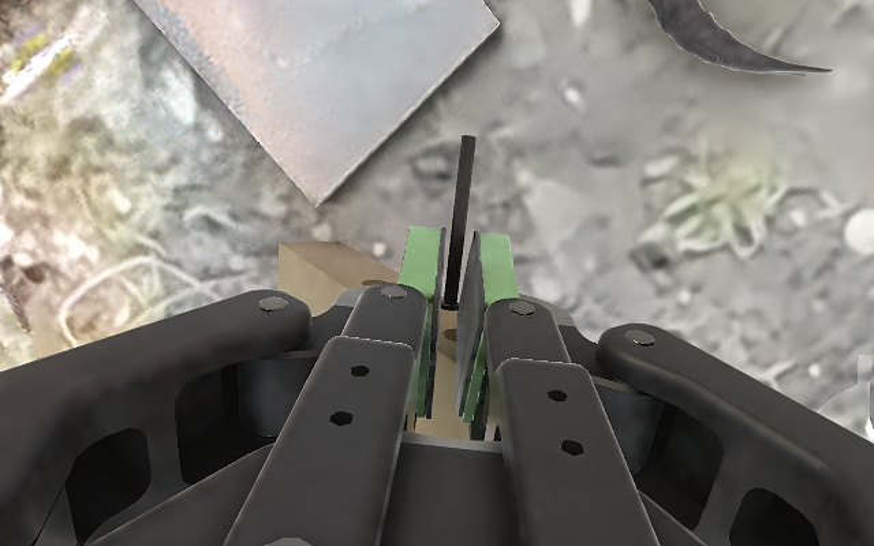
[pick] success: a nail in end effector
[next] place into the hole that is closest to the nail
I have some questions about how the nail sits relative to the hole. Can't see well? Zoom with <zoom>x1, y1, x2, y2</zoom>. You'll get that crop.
<zoom>370, 160, 640, 430</zoom>
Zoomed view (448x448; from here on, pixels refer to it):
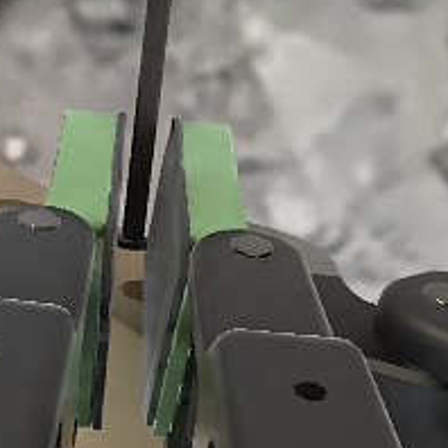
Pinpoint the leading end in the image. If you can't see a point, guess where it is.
[131, 245]
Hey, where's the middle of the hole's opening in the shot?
[150, 291]
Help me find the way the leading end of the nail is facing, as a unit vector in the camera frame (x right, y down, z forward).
[-0.10, 0.97, 0.21]
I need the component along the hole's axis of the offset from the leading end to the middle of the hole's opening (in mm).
12 mm
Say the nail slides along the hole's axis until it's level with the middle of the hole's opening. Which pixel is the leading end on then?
[123, 321]
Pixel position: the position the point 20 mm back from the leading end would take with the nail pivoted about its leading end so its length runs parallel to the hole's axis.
[146, 115]
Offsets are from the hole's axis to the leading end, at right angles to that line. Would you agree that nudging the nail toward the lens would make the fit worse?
Yes
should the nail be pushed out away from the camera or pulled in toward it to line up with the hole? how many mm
pushed out away from the camera, 14 mm
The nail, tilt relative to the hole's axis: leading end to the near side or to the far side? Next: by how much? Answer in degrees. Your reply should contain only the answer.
near side, 2°
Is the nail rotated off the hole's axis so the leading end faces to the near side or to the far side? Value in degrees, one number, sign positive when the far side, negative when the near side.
-2
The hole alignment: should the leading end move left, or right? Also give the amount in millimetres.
right, 4 mm
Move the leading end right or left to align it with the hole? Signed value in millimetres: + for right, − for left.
+4
